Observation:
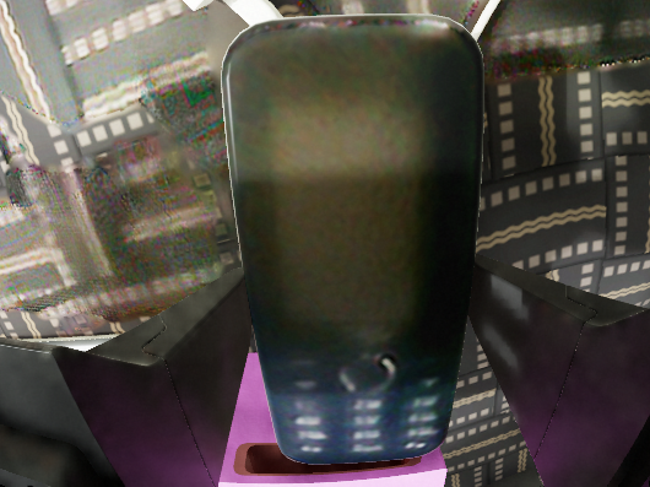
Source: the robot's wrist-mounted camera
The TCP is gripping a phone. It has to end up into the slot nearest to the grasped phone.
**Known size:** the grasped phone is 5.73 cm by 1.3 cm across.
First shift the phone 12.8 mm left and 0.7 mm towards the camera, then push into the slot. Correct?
No. Tilt the phone's back end 2 degrees away from the camera, pivoting on its leading end. Then make that move, and guide it straight in.
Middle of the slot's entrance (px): [326, 457]
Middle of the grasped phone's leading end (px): [362, 451]
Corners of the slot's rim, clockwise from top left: [248, 444], [405, 435], [411, 463], [243, 473]
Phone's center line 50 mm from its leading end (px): [361, 349]
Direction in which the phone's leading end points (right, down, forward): [0.04, 0.95, 0.31]
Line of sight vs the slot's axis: 37 degrees
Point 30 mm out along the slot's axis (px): [319, 401]
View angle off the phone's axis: 36 degrees
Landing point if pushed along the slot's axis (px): [362, 452]
